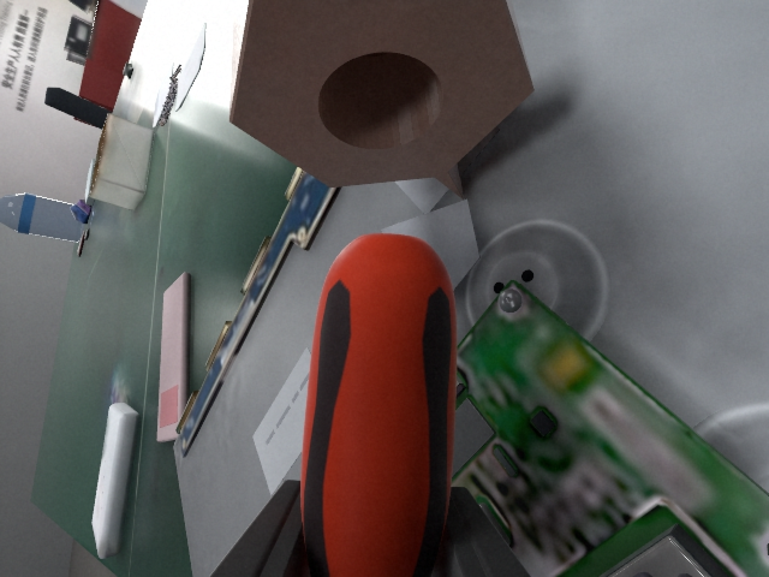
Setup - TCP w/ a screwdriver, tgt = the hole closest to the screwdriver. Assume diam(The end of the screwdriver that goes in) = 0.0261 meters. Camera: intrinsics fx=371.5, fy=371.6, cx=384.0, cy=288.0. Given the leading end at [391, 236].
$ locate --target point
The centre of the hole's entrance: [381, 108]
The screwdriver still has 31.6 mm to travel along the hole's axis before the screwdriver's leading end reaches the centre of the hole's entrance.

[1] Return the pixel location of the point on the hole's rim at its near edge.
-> [375, 52]
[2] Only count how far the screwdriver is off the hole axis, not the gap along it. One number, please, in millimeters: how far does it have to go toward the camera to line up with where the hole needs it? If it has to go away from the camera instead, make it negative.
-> -2.5 mm
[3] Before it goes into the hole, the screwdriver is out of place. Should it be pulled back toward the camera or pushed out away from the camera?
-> Pushed out
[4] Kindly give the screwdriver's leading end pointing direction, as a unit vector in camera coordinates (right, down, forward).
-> [0.06, -1.00, 0.07]
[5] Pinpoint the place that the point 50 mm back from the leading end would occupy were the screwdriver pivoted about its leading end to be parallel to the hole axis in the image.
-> [423, 549]
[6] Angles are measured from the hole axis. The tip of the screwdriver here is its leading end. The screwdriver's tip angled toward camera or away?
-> toward
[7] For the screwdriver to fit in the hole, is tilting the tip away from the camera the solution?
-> Yes
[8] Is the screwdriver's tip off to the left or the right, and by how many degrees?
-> The right, 9°
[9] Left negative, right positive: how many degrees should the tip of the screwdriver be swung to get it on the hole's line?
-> -9°
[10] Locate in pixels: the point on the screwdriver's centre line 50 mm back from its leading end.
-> [374, 517]
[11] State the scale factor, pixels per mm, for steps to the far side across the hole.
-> 3.5
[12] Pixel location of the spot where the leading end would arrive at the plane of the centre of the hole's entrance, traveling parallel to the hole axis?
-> [378, 99]
